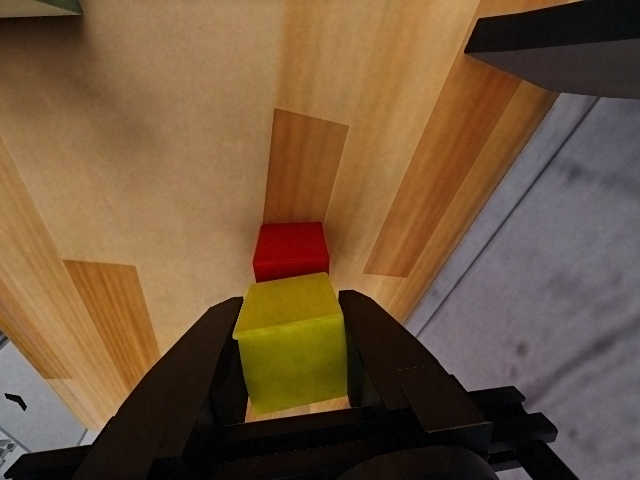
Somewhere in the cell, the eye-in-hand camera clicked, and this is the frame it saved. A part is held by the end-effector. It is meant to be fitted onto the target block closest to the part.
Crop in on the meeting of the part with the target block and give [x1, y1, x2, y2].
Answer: [160, 210, 360, 410]
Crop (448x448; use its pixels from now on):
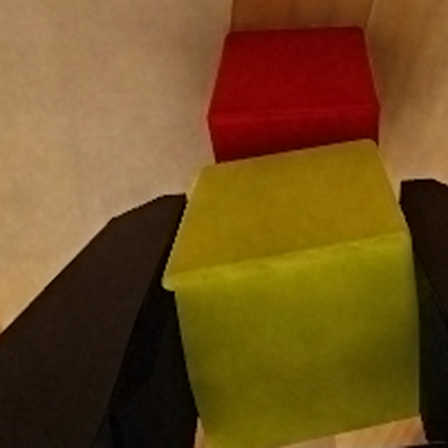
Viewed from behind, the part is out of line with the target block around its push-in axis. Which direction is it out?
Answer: Counterclockwise
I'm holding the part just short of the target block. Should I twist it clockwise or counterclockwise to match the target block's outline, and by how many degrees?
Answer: Clockwise, 5.3 degrees.
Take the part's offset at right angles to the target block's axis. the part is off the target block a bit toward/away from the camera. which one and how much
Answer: away, 4.4 mm
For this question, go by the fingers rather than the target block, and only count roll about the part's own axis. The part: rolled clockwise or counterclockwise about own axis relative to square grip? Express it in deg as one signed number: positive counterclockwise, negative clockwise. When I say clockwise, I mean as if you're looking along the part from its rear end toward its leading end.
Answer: 5.9
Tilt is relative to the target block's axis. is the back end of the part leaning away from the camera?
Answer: no
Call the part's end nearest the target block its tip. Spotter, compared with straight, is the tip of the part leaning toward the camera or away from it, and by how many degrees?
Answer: Away from the camera, 18.4°
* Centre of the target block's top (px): [299, 174]
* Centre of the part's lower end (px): [300, 223]
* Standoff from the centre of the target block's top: 7.7 mm
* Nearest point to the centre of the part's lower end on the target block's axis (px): [299, 206]
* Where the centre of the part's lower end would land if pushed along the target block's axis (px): [299, 190]
